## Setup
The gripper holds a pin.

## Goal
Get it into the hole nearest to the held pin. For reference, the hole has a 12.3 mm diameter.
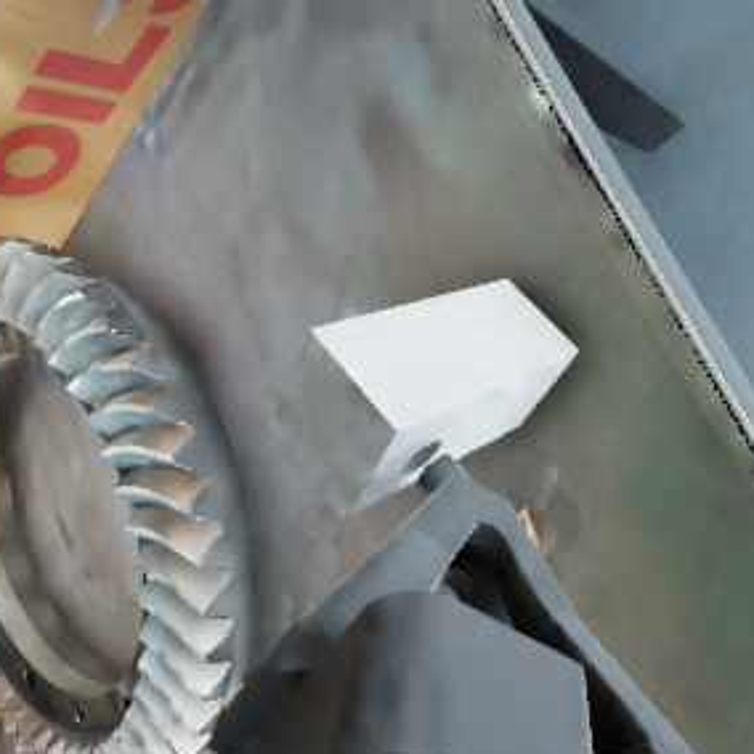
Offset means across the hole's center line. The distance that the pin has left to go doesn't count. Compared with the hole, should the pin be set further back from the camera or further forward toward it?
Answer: Further back
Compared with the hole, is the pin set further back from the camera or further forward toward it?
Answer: Further forward
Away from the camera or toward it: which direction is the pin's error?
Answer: Toward the camera.
